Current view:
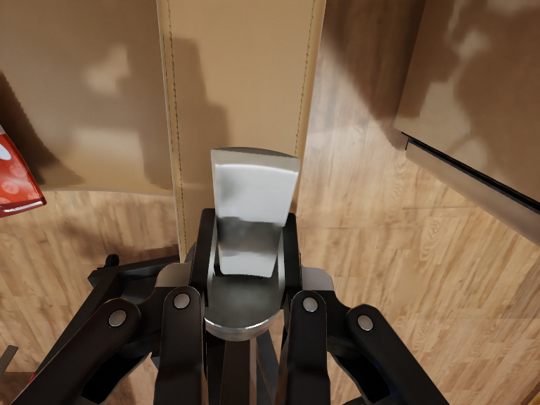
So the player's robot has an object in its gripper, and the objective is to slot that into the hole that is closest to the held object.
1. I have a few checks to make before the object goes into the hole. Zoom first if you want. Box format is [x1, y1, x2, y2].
[160, 120, 340, 300]
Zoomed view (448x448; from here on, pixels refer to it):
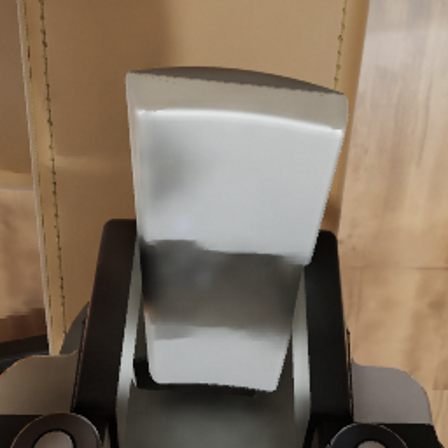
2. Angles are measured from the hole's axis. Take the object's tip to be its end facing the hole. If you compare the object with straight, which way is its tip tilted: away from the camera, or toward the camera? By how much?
Toward the camera, 4 degrees
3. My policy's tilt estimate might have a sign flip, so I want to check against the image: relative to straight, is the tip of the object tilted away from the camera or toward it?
The tip is tilted toward the camera.
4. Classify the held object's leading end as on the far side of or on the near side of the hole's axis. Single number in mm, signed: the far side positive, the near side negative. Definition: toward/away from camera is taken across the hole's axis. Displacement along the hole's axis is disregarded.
-3.9
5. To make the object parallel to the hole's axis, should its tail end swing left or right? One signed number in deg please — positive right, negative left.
0
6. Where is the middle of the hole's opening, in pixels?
[196, 370]
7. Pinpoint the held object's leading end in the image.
[214, 372]
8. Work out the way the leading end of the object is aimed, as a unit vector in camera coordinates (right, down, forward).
[-0.10, 0.62, 0.78]
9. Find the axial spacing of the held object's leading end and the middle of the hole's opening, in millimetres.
9.1
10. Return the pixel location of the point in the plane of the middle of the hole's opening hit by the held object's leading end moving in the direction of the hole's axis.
[213, 386]
